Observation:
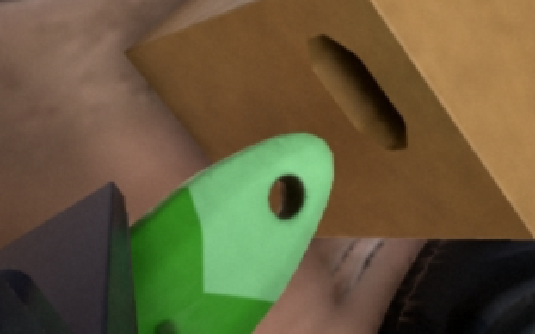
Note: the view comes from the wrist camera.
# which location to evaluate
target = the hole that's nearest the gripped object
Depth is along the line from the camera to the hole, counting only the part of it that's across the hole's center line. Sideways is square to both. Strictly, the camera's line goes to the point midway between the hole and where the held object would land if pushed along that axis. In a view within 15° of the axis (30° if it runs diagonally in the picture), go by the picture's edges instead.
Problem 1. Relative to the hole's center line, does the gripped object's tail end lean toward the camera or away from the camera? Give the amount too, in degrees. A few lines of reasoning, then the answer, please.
Leading end at (321, 146)
30 mm back along its center line: (219, 253)
If it were straight, that would be at (216, 259)
The difference has a component of 5.4 px toward the camera
At about 1.85 px/mm, that's 5.4 / 1.85 = 2.9 mm
Its tail end leans asin(2.9 / 30) = 6° that way, so its leading end points away from the camera
=> toward, 6 deg
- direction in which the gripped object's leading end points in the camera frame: [0.52, -0.55, 0.65]
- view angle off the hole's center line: 59 deg
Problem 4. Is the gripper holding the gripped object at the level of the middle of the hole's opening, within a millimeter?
no
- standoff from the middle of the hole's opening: 14.1 mm
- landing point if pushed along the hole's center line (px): (364, 100)
